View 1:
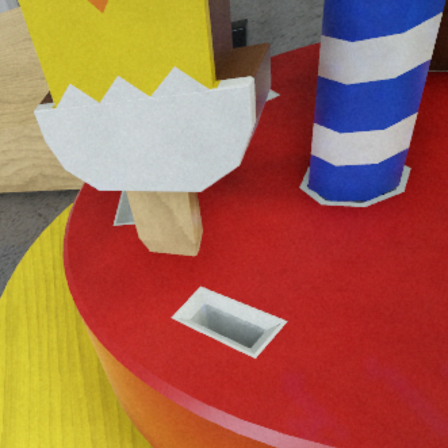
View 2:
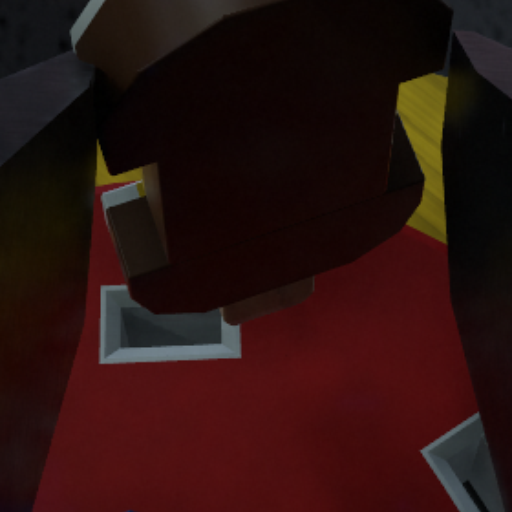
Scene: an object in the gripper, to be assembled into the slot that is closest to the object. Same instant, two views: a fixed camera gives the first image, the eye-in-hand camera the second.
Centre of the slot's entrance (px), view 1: x=225, y=319
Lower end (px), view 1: x=173, y=251
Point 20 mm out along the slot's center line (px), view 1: x=216, y=228
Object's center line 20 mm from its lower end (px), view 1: x=151, y=149
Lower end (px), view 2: x=265, y=308
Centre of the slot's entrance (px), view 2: x=170, y=321
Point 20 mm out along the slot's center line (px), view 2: x=158, y=251
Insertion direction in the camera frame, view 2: [-0.03, 0.53, 0.85]
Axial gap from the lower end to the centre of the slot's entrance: 9.2 mm
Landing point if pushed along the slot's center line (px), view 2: x=265, y=338
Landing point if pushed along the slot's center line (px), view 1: x=180, y=287

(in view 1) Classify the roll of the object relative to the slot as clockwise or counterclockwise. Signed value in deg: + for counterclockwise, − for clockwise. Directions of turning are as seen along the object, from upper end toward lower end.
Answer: +17

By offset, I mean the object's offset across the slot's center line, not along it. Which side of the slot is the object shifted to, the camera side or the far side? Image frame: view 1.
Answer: The far side, 7.8 mm.

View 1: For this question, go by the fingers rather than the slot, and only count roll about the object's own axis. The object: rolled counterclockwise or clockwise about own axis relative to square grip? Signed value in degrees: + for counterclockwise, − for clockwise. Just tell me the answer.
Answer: +20

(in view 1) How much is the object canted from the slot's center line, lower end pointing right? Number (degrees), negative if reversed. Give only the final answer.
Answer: +1

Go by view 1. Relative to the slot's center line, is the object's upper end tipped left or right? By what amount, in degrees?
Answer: Left, 1 degree
